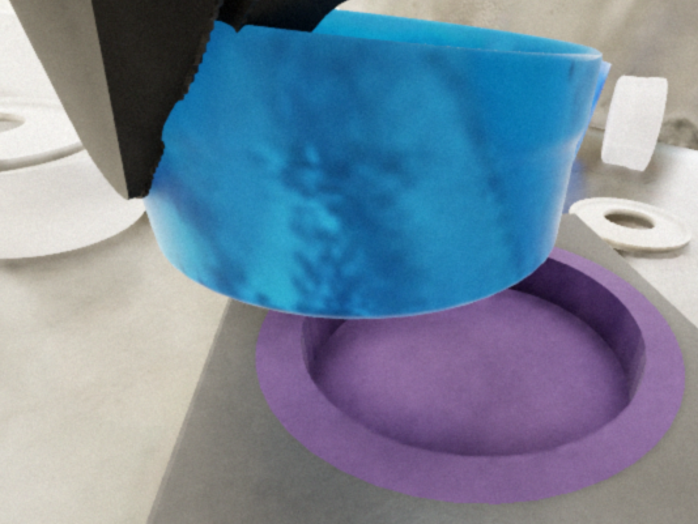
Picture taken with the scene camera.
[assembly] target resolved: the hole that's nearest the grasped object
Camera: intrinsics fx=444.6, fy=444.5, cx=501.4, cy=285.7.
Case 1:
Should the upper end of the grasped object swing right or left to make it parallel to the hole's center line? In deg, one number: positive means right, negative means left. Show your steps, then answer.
Bottom at (378, 223)
20 mm back along its center line: (373, 89)
If it were straight, that would be at (371, 89)
The difference has a component of 1.3 px right
At about 7.54 px/mm, that's 1.3 / 7.54 = 0.2 mm
Its upper end leans asin(0.2 / 20) = 1° that way, so its bottom points left
Final answer: -1
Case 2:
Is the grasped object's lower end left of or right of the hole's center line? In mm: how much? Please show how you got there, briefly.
Bottom at (378, 223), hole at (479, 316)
Gap along the axis ≈ 17.5 mm
Pushed straight in, it lands at (382, 312)
Its miss has a component of 96.7 px left
Scale that way ≈ 5.52 px/mm
Offset = 96.7 / 5.52 = 17.5 mm
Final answer: 17.5 mm left
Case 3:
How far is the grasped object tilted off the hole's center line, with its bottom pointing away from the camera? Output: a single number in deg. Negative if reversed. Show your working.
Bottom at (378, 223)
20 mm back along its center line: (373, 89)
If it were straight, that would be at (371, 89)
The difference has a component of 0.1 px towards the camera
At about 1.46 px/mm, that's 0.1 / 1.46 = 0.1 mm
Its upper end leans asin(0.1 / 20) = 0° that way
Final answer: 0
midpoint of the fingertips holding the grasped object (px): (129, 193)
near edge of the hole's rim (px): (497, 456)
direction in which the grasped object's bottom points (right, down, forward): [-0.11, 0.85, 0.52]
